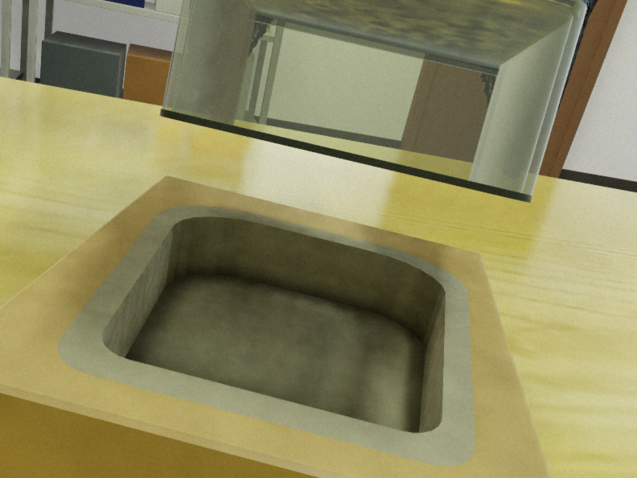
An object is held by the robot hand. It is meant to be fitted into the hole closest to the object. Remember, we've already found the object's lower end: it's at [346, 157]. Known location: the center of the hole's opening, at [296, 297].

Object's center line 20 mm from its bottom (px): [376, 33]
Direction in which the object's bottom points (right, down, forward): [-0.22, 0.96, 0.18]
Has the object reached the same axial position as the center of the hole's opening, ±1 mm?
No
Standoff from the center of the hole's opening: 25.4 mm
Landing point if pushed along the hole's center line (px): [313, 293]
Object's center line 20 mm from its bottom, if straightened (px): [377, 31]
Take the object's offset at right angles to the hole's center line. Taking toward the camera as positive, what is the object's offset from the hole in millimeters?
-3.1 mm
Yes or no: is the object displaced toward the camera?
No
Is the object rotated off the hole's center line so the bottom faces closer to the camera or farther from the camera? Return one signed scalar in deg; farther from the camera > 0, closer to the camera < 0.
-13.4
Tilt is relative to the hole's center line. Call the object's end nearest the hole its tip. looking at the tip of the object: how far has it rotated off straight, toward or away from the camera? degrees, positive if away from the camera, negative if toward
-13.4°
